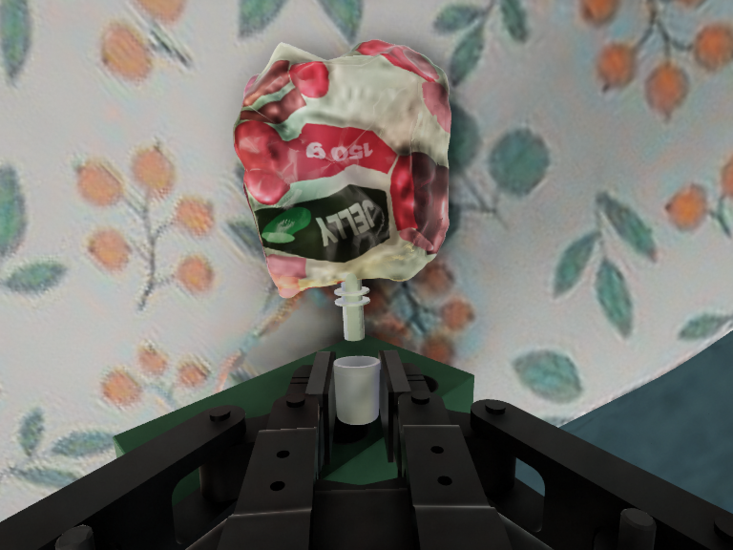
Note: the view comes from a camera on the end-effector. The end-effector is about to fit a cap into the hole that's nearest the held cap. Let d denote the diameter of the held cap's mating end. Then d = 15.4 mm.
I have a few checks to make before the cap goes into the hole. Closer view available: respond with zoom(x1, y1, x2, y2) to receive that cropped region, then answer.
zoom(300, 340, 430, 470)
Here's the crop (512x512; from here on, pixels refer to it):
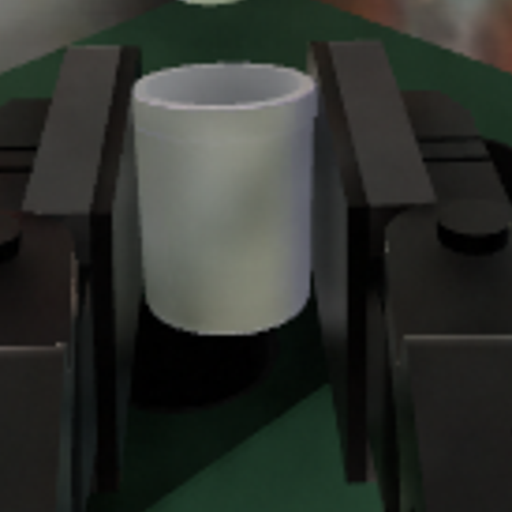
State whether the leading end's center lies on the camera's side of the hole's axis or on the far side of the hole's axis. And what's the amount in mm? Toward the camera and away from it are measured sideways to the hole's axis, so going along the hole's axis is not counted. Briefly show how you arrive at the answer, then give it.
Leading end at (228, 309), hole at (180, 348)
Gap along the axis ≈ 2.7 mm
Pushed straight in, it lands at (229, 335)
Its miss has a component of 10.8 px away from the camera
Scale that way ≈ 6.93 px/mm
Offset = 10.8 / 6.93 = 1.6 mm
Final answer: far side, 1.6 mm
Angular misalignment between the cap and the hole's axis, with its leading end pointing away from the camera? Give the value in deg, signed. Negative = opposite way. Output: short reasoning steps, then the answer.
Leading end at (228, 309)
20 mm back along its center line: (222, 84)
If it were straight, that would be at (221, 103)
The difference has a component of 23.6 px away from the camera
At about 5.38 px/mm, that's 23.6 / 5.38 = 4.4 mm
Its rear end leans asin(4.4 / 20) = 13° that way, so its leading end points towards the camera
Final answer: -13
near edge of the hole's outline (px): (181, 408)
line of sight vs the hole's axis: 55°
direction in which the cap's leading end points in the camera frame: [0.02, 1.00, 0.04]
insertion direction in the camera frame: [0.02, 0.97, 0.26]
